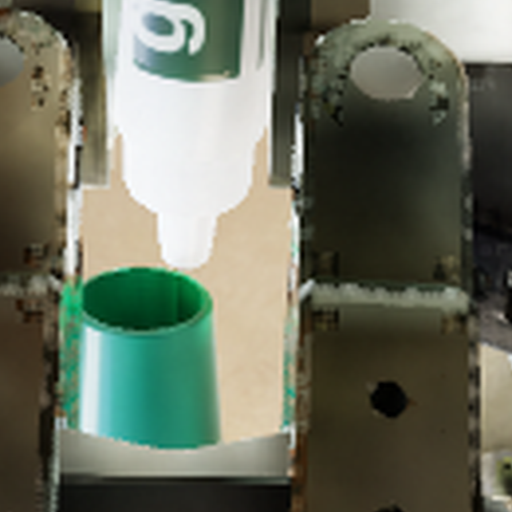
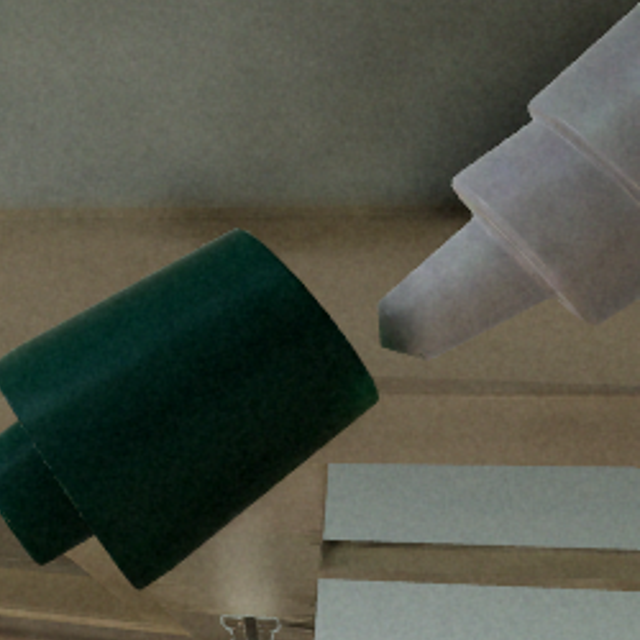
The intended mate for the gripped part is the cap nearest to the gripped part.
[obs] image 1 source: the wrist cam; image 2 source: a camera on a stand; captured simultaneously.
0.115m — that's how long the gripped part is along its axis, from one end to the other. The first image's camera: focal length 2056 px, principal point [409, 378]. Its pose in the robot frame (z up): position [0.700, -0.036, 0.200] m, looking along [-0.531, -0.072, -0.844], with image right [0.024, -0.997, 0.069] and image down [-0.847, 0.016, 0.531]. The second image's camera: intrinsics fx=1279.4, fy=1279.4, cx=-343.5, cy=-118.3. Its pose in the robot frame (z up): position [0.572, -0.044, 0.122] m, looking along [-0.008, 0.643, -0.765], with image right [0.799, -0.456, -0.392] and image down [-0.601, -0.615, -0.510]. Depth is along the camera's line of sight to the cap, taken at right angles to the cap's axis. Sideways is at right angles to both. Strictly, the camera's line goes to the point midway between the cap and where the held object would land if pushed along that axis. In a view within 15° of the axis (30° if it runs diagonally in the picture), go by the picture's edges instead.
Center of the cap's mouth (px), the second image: [305, 310]
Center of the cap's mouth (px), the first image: [141, 299]
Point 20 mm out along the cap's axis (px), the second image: [524, 166]

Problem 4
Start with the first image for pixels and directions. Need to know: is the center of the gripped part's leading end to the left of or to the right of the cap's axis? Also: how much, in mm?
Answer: 4.5 mm right

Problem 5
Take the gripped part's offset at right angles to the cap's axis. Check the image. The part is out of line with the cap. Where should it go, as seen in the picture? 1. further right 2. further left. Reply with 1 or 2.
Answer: 2
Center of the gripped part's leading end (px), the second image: [380, 346]
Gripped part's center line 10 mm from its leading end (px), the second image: [493, 269]
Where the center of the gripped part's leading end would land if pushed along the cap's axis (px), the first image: [184, 290]

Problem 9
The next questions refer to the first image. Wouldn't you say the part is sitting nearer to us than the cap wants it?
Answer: No
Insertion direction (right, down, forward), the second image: [-0.82, 0.57, 0.04]

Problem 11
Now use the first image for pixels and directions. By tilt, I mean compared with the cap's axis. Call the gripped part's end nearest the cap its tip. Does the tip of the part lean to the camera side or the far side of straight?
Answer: It leans to the far side, by 13°.
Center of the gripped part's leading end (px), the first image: [184, 267]
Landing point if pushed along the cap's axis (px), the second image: [348, 367]

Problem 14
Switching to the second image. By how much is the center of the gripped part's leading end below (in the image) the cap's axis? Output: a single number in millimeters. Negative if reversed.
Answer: +4.7

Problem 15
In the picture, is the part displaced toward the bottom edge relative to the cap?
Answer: Yes
